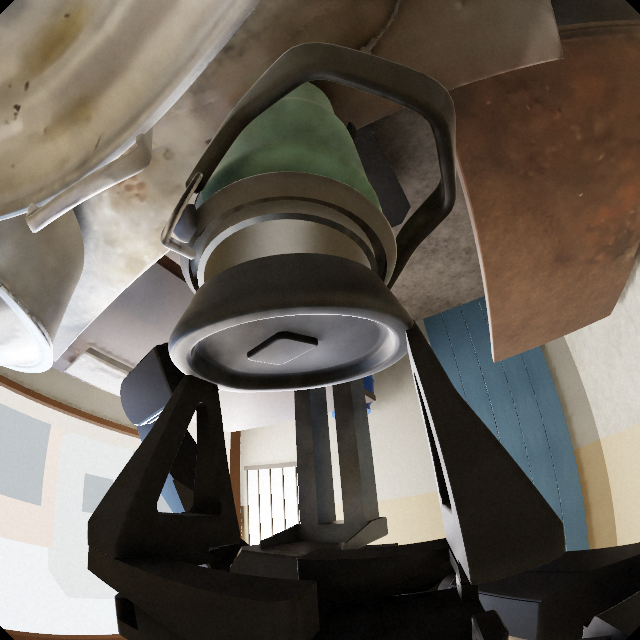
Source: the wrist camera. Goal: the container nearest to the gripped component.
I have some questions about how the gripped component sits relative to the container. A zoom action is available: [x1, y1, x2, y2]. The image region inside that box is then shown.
[120, 110, 490, 480]
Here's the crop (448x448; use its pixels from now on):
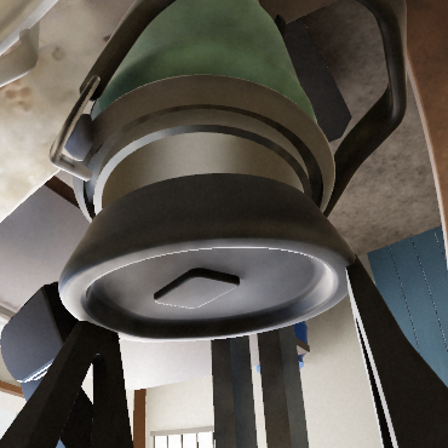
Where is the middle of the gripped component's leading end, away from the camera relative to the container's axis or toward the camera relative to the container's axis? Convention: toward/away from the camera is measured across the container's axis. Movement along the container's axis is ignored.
Away
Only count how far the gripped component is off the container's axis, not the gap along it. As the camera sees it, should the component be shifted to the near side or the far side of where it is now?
the near side
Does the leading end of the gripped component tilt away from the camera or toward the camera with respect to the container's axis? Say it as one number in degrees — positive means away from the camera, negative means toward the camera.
-7
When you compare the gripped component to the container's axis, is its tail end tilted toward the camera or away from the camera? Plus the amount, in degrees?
7 degrees away
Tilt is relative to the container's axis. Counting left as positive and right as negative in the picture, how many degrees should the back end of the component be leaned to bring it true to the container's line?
3°
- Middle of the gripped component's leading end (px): (202, 249)
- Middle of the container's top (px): (203, 214)
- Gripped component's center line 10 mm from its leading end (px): (204, 278)
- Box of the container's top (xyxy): [93, 126, 312, 271]
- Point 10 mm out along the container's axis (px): (203, 240)
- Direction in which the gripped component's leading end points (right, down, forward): [-0.11, -0.89, 0.43]
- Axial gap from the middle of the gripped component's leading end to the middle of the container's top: 8.3 mm
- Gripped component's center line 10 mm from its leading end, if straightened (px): (202, 276)
